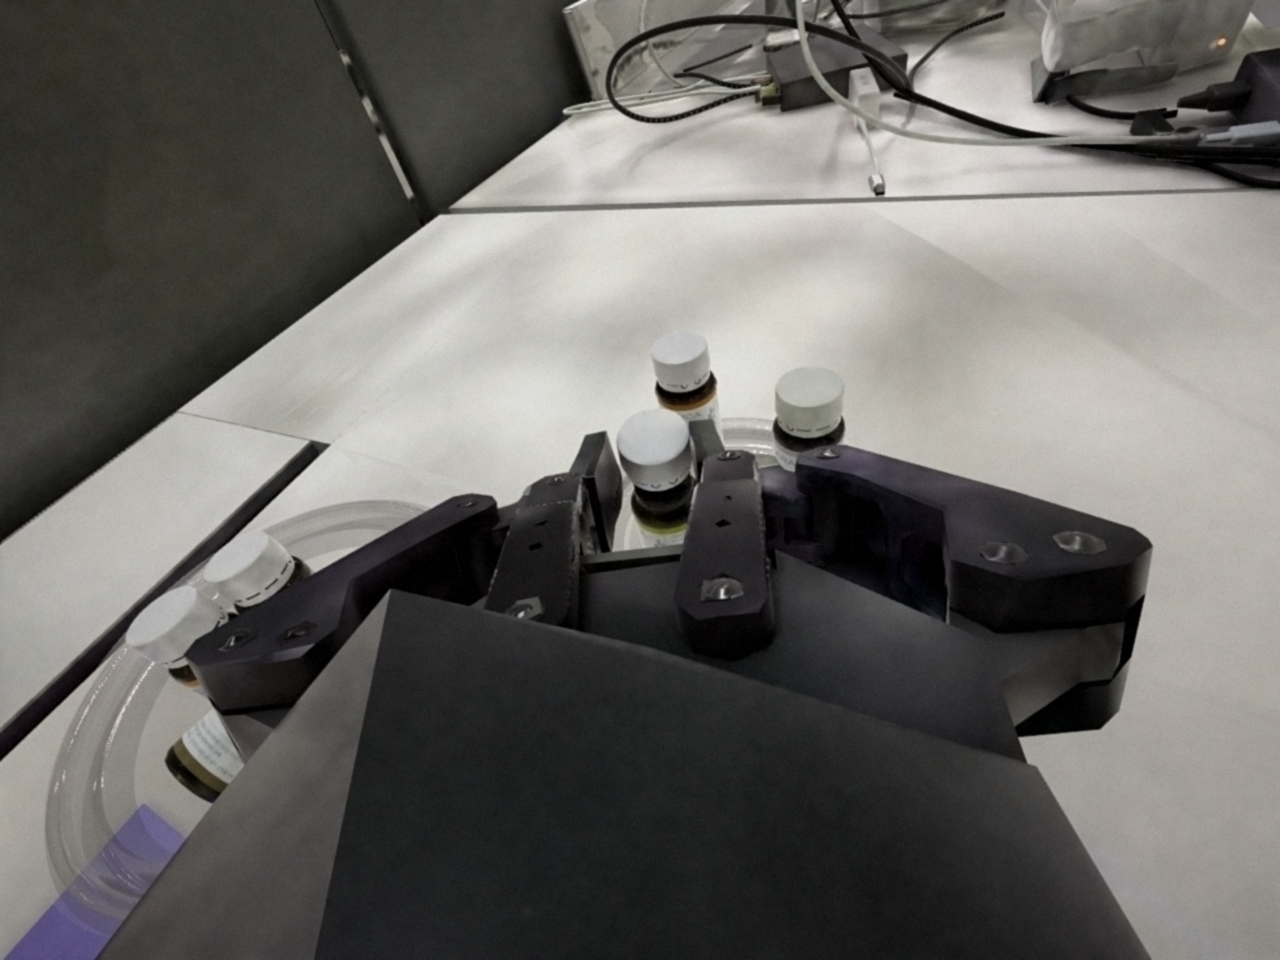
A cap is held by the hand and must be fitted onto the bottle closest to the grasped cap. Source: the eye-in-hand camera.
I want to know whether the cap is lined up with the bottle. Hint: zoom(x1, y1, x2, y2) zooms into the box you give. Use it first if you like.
zoom(600, 400, 710, 510)
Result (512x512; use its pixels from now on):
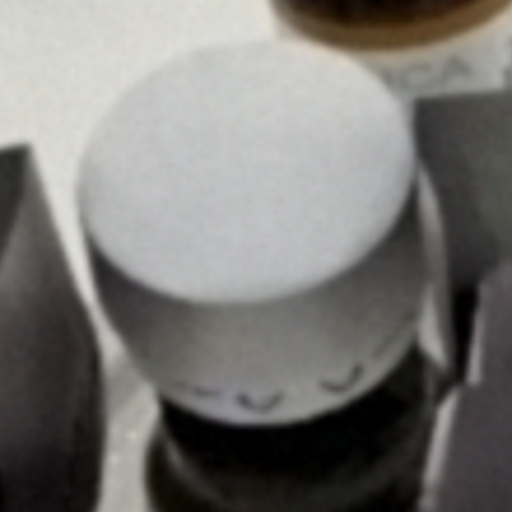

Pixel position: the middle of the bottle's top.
[285, 360]

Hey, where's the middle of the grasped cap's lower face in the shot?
[270, 294]

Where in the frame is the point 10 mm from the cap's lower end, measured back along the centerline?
[251, 199]

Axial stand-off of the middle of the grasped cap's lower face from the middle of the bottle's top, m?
0.007 m

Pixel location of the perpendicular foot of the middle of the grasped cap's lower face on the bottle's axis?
[268, 292]

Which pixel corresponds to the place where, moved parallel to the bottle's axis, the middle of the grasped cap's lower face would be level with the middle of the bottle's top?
[287, 362]

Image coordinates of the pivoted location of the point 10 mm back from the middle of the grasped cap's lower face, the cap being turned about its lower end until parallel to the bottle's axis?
[243, 183]

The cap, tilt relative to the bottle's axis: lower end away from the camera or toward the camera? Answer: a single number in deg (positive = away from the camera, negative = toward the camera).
8.7
